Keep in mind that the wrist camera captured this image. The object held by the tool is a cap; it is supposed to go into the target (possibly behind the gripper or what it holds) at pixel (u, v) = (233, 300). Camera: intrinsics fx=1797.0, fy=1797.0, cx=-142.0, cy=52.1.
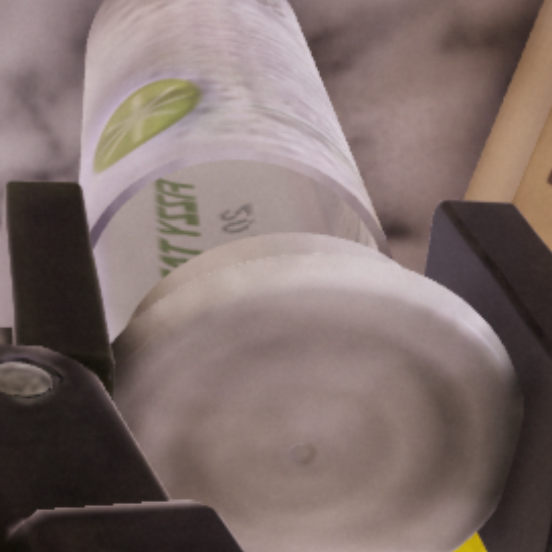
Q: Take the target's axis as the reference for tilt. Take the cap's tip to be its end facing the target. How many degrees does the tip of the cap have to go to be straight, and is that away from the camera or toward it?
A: 14°, away from the camera
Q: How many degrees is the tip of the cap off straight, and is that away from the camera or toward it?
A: 14°, toward the camera
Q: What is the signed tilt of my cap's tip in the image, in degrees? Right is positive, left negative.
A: -2°
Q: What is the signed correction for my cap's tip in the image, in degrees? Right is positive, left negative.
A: 2°
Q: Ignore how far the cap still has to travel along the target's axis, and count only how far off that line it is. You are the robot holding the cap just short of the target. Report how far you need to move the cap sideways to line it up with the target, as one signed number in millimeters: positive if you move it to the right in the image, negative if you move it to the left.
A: -2.9 mm
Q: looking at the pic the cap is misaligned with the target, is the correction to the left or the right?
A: to the left
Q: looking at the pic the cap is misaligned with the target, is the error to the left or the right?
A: to the right
